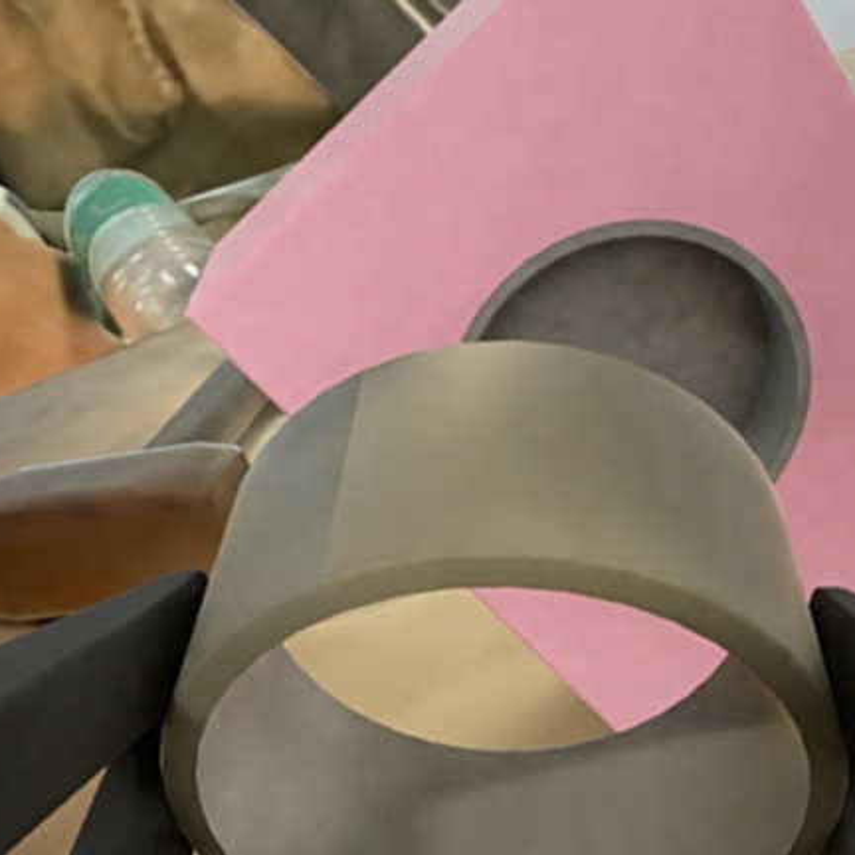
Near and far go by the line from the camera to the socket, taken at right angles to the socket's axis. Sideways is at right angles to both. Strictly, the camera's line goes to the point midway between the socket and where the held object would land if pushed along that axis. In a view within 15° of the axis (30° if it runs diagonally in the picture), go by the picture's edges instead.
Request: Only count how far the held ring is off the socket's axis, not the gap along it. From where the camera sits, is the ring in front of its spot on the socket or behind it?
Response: in front
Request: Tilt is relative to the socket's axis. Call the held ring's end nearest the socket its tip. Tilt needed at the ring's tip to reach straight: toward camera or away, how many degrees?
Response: Away, 7°
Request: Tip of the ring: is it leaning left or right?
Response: Right.
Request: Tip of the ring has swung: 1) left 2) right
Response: 2
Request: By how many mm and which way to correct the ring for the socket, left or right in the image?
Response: 22.1 mm right
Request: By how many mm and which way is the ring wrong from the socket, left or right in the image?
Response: 22.1 mm left
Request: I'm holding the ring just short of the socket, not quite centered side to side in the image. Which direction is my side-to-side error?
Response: Leftward.
